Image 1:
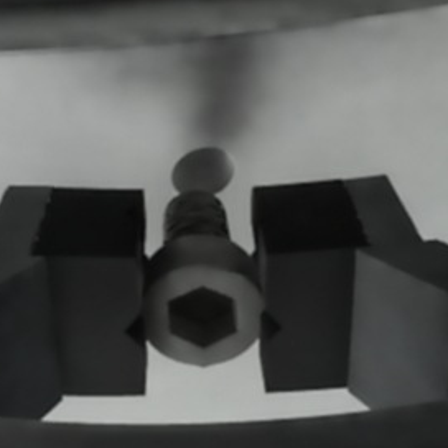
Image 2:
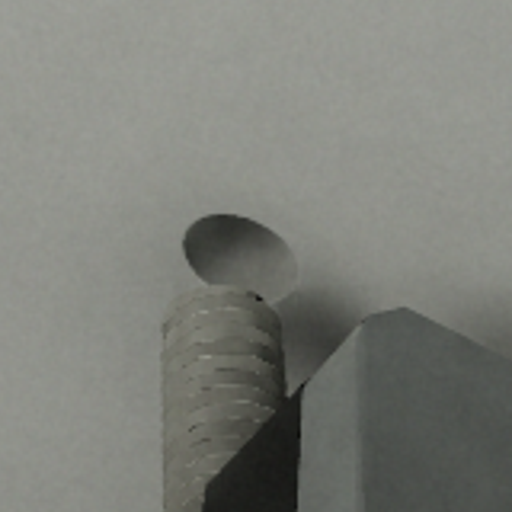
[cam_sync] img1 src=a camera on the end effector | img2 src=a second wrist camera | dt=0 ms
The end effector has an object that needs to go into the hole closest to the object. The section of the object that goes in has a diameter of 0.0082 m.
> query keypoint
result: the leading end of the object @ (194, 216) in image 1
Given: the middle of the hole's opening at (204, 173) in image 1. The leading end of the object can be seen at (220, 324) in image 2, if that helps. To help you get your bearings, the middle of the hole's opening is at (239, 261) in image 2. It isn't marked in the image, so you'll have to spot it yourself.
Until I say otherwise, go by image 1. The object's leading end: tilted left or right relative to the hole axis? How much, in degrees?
Right, 6°
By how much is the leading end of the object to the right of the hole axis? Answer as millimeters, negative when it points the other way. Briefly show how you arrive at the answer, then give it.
Leading end at (194, 216), hole at (204, 173)
Gap along the axis ≈ 8.9 mm
Pushed straight in, it lands at (179, 178)
Its miss has a component of 24.5 px left
Scale that way ≈ 7.14 px/mm
Offset = 24.5 / 7.14 = 3.4 mm
So: -3.4
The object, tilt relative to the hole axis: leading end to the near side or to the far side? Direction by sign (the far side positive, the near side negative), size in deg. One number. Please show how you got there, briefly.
If it were straight, the object would be seen about 42° from end-on
It's seen about 22° from end-on
Its rear end leans 42 - 22 = 20° to the near side, so its leading end points to the far side
So: 20
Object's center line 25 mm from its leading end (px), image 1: (201, 302)
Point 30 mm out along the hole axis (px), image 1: (271, 319)
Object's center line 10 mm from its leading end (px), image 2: (226, 441)
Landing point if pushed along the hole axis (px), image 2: (261, 237)
